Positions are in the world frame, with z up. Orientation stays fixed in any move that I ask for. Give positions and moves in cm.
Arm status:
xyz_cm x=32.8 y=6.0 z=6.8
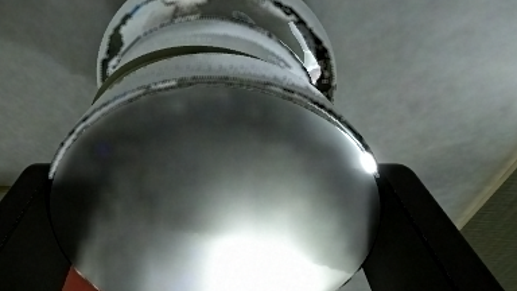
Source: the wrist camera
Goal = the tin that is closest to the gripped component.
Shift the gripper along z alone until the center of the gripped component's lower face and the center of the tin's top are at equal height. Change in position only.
x=0.0 y=0.0 z=-0.8
